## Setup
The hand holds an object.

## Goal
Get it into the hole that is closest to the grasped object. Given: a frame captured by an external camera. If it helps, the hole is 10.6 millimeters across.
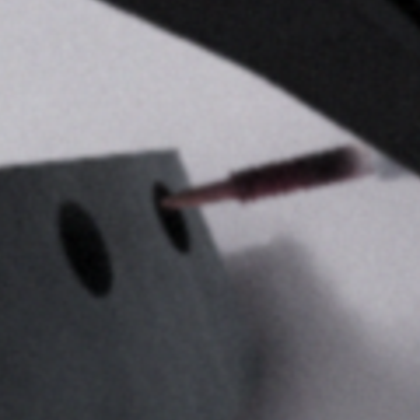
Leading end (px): [160, 204]
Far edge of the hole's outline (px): [104, 240]
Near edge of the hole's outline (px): [66, 257]
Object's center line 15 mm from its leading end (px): [299, 173]
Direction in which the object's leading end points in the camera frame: [-0.97, 0.21, 0.09]
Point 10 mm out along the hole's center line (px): [173, 212]
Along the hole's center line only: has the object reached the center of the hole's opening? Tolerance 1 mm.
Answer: No
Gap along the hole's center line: 7.1 mm
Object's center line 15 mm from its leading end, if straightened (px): [290, 150]
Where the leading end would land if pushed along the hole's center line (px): [102, 228]
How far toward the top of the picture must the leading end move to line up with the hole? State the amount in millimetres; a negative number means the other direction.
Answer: -1.3
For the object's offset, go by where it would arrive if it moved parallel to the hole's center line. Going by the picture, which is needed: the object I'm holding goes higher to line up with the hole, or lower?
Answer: lower
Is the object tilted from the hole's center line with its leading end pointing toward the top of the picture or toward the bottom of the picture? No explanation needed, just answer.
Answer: Up
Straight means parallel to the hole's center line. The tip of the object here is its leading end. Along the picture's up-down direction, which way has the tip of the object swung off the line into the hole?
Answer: Upward
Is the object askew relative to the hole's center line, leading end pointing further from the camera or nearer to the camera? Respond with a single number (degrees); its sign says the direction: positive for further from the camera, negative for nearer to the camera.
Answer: -8
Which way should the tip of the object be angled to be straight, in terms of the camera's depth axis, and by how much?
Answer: Away from the camera, 8°
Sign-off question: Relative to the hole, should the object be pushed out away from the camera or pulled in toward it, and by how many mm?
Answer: In toward the camera, 6.1 mm
